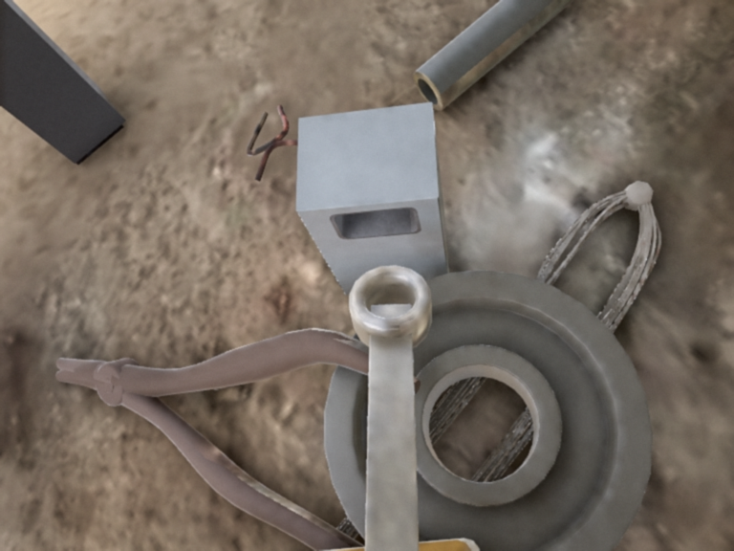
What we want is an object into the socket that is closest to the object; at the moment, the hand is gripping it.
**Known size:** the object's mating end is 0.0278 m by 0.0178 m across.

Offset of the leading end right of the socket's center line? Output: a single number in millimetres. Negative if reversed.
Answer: 4.6

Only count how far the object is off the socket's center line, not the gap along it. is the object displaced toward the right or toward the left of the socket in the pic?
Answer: toward the right

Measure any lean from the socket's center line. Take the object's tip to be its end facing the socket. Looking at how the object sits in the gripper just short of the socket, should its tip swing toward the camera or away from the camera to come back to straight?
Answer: Its tip should swing 17° toward the camera.

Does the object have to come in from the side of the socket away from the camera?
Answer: No

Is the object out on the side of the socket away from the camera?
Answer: No

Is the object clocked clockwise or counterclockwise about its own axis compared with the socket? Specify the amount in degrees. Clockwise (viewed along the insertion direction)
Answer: 5 deg clockwise

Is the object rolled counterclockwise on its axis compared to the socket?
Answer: no

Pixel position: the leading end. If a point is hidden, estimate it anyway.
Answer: (390, 277)

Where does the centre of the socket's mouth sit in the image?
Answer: (376, 224)

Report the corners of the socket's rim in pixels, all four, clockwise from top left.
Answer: (332, 215), (412, 208), (417, 232), (343, 238)

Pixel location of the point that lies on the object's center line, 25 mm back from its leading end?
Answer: (391, 336)

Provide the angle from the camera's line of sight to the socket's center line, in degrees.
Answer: 63

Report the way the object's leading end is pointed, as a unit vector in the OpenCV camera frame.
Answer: [0.00, -0.78, 0.63]

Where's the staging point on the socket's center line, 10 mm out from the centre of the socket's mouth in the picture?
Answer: (376, 248)

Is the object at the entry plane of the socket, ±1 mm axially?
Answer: no

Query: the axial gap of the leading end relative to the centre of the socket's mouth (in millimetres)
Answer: 24.4

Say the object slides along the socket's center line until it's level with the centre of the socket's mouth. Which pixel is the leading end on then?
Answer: (388, 216)
